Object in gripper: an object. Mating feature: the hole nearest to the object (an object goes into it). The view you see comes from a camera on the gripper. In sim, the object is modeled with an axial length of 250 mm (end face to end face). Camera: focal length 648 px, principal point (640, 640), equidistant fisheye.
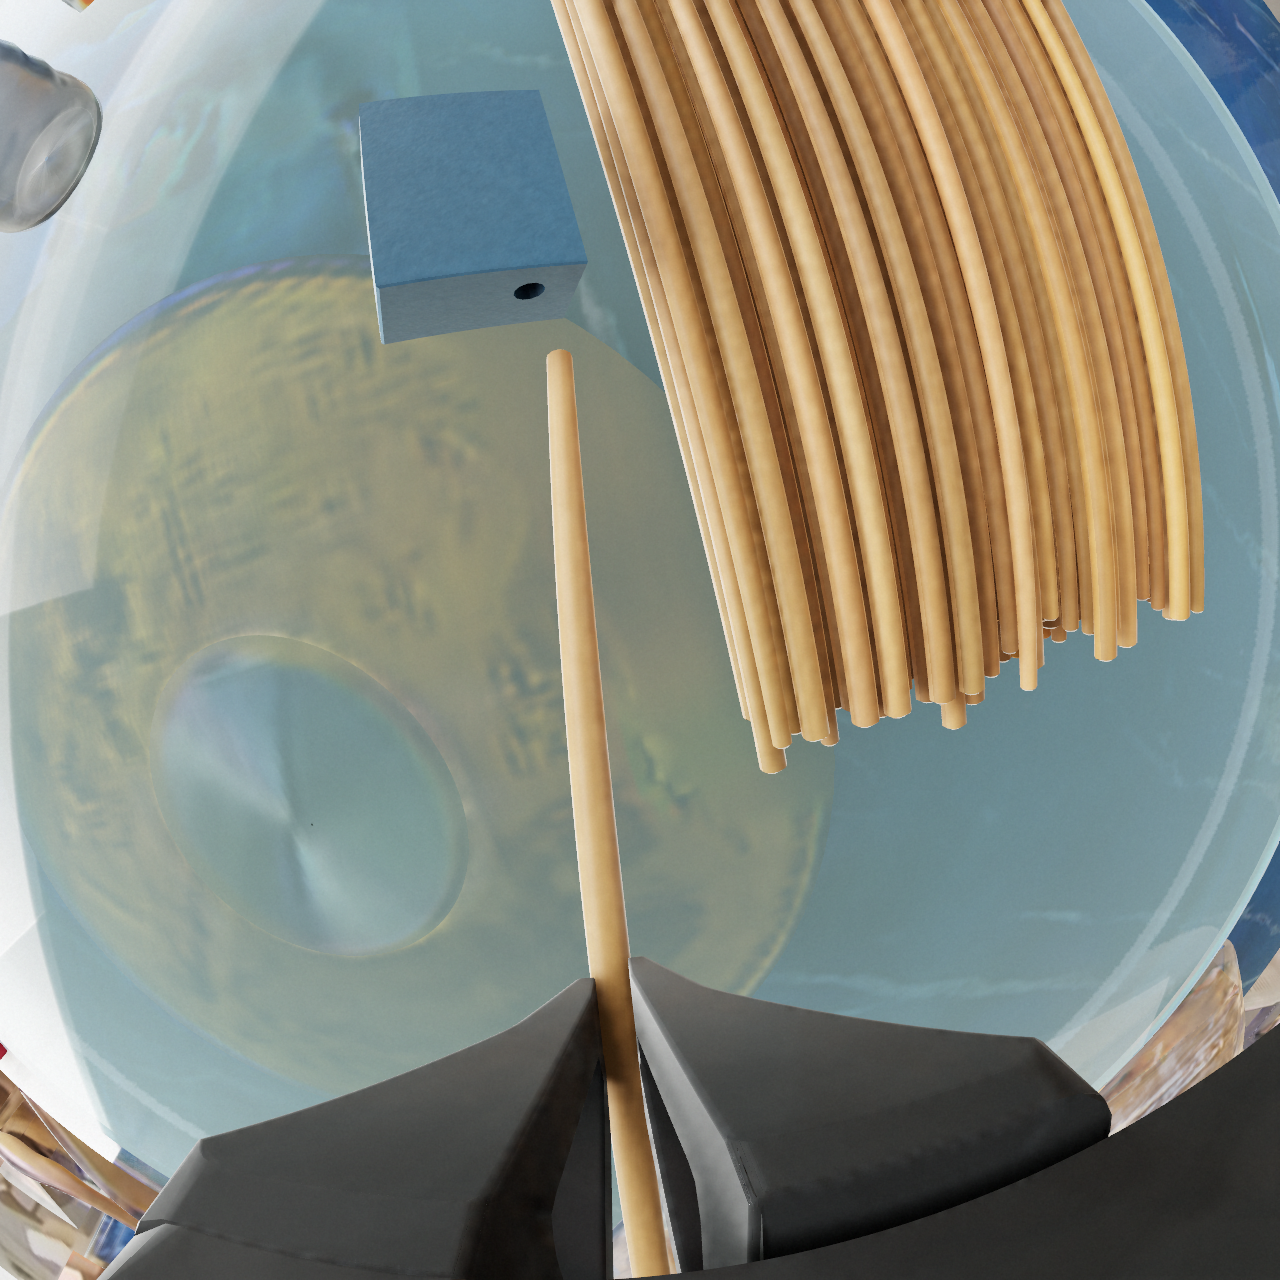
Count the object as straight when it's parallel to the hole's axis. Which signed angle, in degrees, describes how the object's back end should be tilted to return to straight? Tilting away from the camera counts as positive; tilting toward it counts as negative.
+17°
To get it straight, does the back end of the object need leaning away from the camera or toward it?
Away from the camera
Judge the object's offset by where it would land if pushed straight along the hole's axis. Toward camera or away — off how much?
3.4 mm away from the camera.
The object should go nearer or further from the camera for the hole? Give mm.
Nearer, 3.4 mm.
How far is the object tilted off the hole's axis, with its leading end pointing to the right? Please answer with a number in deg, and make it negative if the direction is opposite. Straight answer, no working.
8
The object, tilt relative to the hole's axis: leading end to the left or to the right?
Right
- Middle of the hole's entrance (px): (529, 291)
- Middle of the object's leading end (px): (559, 354)
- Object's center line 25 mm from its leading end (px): (565, 456)
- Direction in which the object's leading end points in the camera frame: [-0.10, -0.96, 0.26]
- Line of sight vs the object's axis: 49 degrees
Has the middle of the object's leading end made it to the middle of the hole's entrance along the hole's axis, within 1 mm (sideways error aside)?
No
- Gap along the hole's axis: 14.7 mm
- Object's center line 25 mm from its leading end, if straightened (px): (586, 467)
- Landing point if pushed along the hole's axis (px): (544, 295)
